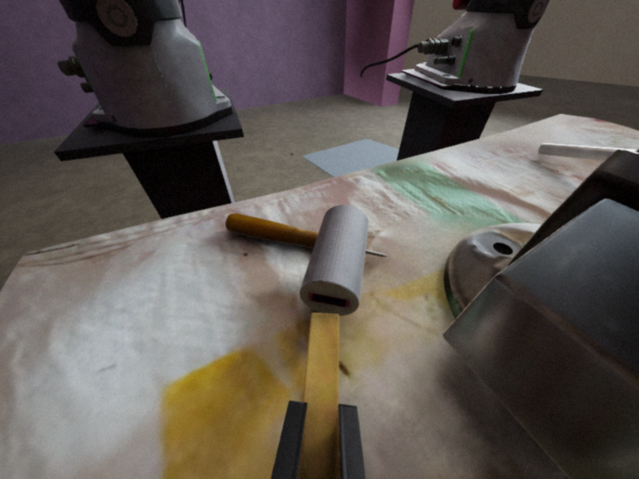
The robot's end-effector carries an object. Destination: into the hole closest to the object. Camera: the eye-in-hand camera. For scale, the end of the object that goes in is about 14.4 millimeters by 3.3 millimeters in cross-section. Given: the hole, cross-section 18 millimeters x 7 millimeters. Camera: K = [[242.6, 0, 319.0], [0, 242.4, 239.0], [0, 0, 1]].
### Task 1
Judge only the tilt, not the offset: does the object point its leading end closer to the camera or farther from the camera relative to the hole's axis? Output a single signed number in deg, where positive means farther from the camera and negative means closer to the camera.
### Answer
-8
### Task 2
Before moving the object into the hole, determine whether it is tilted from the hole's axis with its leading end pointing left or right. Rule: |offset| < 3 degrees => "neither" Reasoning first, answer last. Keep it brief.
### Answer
Leading end at (325, 313)
50 mm back along its center line: (317, 450)
If it were straight, that would be at (295, 445)
The difference has a component of 23.5 px right
At about 2.89 px/mm, that's 23.5 / 2.89 = 8.1 mm
Its back end leans asin(8.1 / 50) = 9° that way, so its leading end points left
Answer: Left
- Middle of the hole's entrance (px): (328, 300)
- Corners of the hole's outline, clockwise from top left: (311, 293), (346, 299), (345, 307), (311, 300)
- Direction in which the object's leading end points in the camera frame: [0.07, -0.80, 0.59]
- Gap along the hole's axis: 8.6 mm
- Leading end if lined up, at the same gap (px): (325, 315)
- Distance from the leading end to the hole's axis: 1.9 mm
